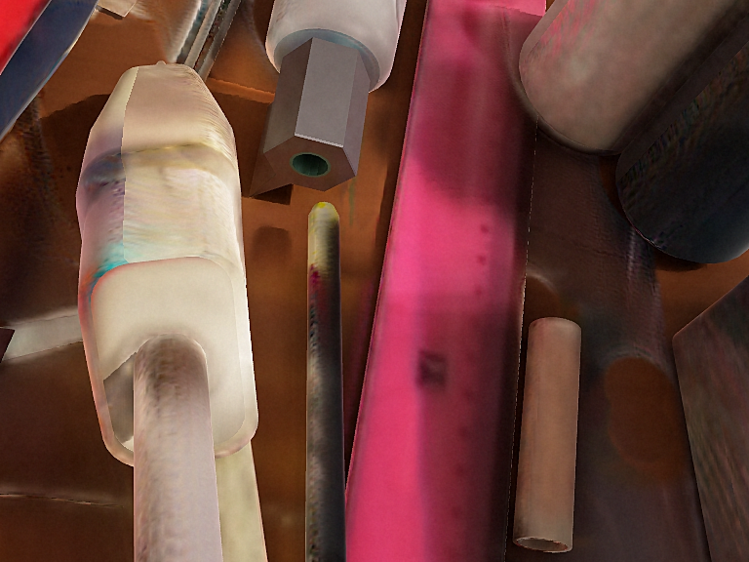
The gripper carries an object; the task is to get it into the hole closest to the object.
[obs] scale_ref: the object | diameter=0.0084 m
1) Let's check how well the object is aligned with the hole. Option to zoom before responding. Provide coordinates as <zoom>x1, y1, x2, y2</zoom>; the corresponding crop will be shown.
<zoom>250, 140, 420, 310</zoom>
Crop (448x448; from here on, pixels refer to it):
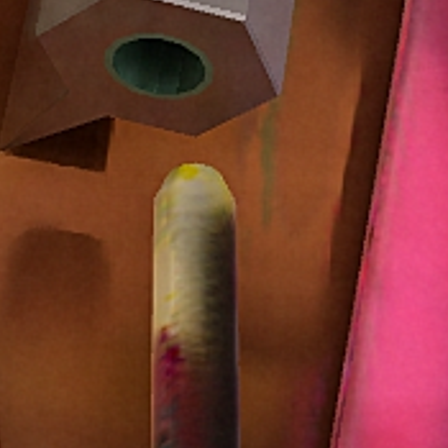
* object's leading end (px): (194, 183)
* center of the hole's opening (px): (158, 66)
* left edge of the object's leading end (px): (159, 180)
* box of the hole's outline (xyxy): [112, 38, 205, 94]
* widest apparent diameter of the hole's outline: 94 px
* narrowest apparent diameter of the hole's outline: 54 px
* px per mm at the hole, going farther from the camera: 5.8
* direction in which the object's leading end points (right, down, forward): [-0.04, -0.80, 0.60]
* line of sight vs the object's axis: 49°
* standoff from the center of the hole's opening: 8.0 mm
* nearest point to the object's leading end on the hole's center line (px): (147, 132)
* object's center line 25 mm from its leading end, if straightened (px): (159, 399)
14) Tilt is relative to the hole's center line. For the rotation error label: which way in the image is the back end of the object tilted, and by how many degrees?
Right, 7°
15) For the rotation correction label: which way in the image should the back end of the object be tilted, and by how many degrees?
Left, 7°
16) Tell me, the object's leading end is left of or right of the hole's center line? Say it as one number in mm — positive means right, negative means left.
+5.5
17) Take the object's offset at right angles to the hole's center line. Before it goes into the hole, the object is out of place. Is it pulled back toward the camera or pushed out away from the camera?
Pushed out
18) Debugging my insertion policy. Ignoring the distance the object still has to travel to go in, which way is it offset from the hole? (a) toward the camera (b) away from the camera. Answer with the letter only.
b
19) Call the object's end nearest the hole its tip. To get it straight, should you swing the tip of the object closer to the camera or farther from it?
closer
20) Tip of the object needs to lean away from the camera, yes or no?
No
